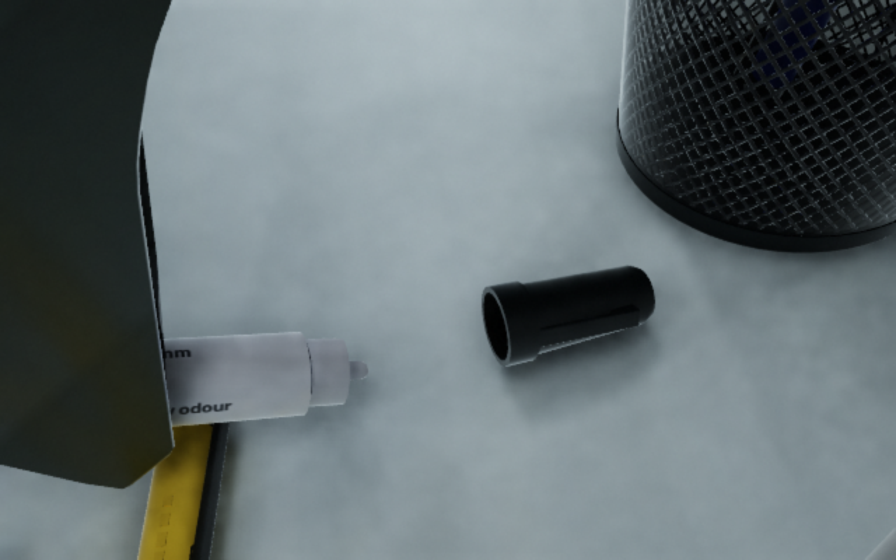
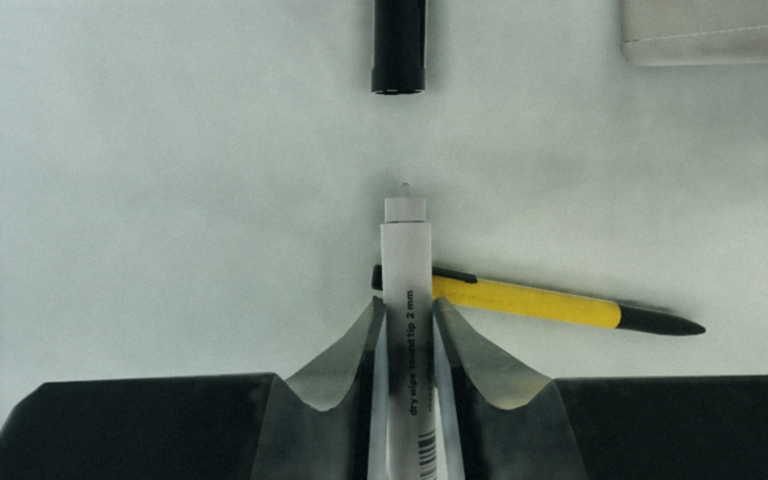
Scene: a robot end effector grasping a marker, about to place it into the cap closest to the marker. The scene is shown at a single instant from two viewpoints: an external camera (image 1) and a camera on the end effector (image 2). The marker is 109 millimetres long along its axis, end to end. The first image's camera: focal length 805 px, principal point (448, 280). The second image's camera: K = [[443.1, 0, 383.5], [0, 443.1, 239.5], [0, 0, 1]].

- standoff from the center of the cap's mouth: 27 mm
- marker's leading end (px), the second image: (405, 182)

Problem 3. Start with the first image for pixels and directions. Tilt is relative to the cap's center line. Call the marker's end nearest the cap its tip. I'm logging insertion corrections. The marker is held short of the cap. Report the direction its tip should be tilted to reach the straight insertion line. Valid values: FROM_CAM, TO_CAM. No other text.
TO_CAM

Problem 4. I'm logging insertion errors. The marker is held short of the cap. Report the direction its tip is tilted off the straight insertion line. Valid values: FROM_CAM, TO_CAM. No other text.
FROM_CAM
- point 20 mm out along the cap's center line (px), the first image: (399, 348)
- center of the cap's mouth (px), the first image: (495, 326)
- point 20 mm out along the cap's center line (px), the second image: (399, 160)
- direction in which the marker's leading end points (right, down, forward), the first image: [0.92, -0.02, 0.40]
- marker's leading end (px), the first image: (368, 369)
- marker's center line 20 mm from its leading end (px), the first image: (264, 377)

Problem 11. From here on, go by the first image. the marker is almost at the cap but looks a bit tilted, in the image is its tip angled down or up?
its tip is angled down.

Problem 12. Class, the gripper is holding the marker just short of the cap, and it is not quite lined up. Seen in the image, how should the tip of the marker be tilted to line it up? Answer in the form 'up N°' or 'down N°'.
up 9°
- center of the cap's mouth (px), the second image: (398, 92)
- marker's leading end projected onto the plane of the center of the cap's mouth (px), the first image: (497, 339)
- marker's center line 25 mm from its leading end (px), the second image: (407, 261)
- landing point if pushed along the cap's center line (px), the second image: (403, 92)
